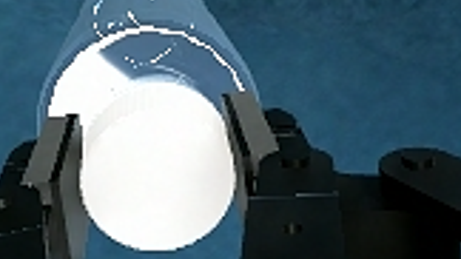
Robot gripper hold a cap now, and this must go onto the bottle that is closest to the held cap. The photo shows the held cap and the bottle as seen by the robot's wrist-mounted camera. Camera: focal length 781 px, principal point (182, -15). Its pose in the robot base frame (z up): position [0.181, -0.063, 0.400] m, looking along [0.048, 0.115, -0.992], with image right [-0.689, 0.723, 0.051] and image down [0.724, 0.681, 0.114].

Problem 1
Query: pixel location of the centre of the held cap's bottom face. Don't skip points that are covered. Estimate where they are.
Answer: (156, 151)
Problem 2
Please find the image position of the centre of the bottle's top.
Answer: (155, 142)
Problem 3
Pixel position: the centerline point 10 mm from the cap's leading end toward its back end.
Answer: (157, 172)
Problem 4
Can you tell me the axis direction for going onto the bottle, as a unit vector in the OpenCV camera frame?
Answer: [-0.05, -0.11, 0.99]
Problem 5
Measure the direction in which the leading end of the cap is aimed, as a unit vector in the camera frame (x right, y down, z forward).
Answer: [-0.06, -0.23, 0.97]
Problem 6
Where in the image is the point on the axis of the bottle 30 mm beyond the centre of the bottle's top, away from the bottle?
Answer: (158, 189)
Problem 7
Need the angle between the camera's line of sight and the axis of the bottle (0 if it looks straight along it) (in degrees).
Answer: 18
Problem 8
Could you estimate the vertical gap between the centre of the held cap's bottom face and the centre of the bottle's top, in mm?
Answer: 16.3
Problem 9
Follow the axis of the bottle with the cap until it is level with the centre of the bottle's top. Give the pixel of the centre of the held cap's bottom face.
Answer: (155, 128)
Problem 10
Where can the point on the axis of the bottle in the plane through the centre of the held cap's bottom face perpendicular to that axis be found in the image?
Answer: (157, 165)
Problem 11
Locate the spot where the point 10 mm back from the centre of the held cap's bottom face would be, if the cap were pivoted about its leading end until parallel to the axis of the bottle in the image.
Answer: (157, 166)
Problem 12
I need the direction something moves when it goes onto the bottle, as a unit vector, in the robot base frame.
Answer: [0.00, 0.00, -1.00]
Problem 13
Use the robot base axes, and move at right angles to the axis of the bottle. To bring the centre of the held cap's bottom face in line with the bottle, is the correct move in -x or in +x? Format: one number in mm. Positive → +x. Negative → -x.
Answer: 2.3
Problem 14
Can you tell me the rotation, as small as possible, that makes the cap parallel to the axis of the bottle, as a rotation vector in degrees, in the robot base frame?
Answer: [5, -4, 0]
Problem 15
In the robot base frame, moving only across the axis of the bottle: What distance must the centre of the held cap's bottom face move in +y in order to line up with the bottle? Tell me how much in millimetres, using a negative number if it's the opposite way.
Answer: 2.3
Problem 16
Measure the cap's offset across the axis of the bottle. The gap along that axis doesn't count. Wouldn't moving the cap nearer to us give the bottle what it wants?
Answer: No
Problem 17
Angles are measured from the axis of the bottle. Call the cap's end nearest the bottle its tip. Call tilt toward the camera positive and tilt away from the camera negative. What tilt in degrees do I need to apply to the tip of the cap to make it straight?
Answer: -7°
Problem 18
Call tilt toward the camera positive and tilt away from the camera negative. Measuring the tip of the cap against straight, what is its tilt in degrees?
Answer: +7°
